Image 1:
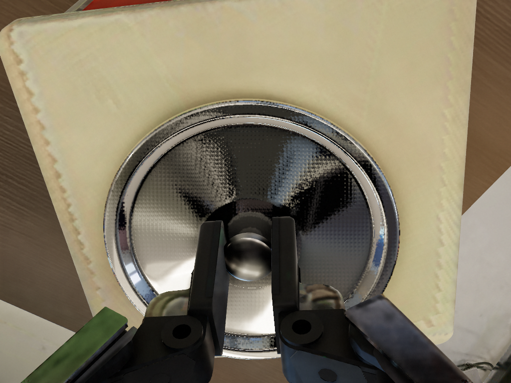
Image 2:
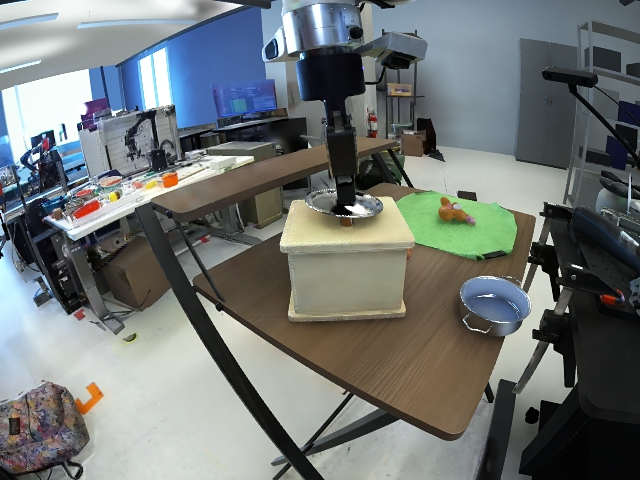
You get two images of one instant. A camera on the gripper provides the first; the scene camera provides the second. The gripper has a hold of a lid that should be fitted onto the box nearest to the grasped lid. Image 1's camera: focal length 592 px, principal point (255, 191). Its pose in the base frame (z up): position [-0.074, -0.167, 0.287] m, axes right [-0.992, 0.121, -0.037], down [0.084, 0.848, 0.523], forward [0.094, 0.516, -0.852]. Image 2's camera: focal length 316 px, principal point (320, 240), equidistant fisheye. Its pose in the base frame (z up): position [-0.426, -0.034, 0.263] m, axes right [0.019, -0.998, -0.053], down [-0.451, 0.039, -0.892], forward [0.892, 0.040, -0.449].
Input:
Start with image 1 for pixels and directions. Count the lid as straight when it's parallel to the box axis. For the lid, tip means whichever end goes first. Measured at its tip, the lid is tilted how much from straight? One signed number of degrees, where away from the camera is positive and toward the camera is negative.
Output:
+6°

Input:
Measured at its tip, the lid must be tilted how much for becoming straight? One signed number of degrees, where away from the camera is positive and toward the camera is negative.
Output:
-6°

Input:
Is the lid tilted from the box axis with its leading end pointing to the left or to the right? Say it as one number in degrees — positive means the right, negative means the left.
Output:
1

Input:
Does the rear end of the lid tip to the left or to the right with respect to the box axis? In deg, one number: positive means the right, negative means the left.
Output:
-1
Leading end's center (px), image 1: (250, 238)
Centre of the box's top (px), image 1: (255, 209)
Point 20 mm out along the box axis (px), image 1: (252, 242)
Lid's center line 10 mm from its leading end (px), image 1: (249, 254)
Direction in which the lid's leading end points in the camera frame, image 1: [0.05, -0.42, 0.90]
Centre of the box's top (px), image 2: (344, 216)
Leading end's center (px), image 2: (344, 203)
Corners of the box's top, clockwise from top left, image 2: (292, 199), (391, 196), (416, 240), (278, 246)
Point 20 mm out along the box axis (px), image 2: (344, 202)
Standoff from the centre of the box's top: 17 mm
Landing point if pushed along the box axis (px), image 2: (344, 216)
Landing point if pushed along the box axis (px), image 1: (252, 210)
